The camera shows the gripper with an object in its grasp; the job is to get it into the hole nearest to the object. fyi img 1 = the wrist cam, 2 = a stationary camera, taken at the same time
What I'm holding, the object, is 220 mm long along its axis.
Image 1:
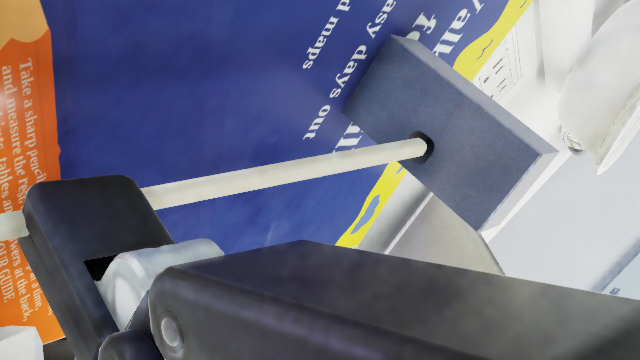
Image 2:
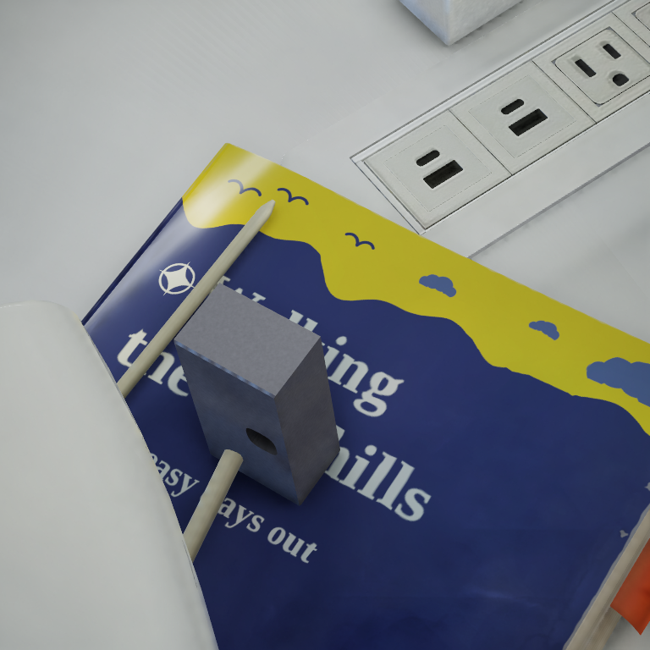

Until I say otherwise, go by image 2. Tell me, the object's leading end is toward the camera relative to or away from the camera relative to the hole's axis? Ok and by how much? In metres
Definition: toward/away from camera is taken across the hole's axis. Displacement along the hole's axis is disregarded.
Toward, 0.0015 m
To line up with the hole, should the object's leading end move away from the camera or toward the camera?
Away
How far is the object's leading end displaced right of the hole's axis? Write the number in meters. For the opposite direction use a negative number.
-0.0038
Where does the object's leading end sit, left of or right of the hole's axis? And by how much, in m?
Left, 0.0038 m
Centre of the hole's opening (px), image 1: (418, 147)
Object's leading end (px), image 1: (419, 146)
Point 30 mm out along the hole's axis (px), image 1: (375, 151)
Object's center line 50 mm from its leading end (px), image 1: (313, 167)
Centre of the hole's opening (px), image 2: (261, 441)
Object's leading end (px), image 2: (234, 454)
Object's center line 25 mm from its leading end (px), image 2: (194, 536)
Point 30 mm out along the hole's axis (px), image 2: (196, 527)
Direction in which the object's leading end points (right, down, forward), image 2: [0.41, -0.83, 0.37]
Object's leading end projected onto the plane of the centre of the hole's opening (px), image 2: (251, 431)
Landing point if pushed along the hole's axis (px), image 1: (429, 145)
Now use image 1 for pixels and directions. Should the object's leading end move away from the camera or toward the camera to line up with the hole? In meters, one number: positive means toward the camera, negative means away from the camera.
-0.0041
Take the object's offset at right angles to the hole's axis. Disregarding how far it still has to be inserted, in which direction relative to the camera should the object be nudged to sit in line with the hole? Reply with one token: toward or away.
away
